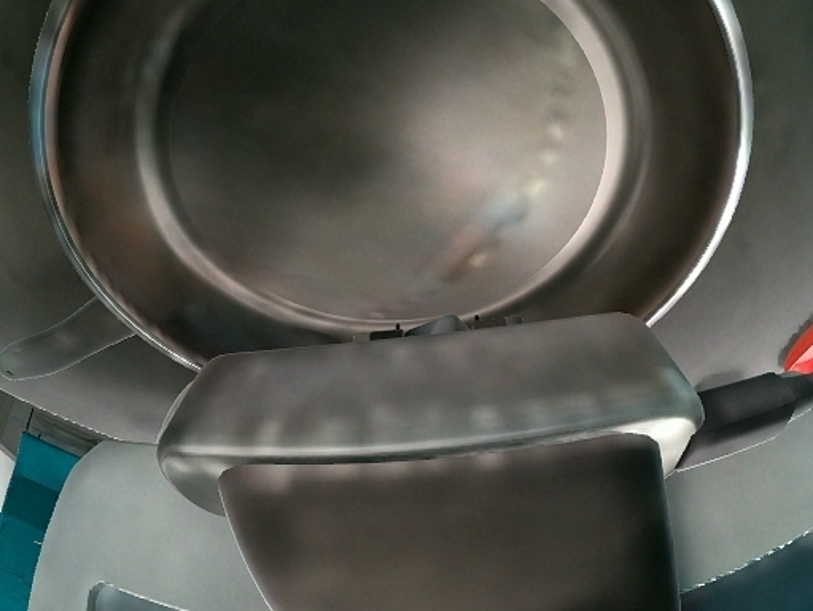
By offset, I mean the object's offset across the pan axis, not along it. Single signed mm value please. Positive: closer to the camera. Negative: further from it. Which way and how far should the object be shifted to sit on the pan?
19.8
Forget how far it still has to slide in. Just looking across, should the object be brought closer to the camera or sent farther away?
closer
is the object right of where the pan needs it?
yes
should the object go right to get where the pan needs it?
no
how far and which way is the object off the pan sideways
14.1 mm right
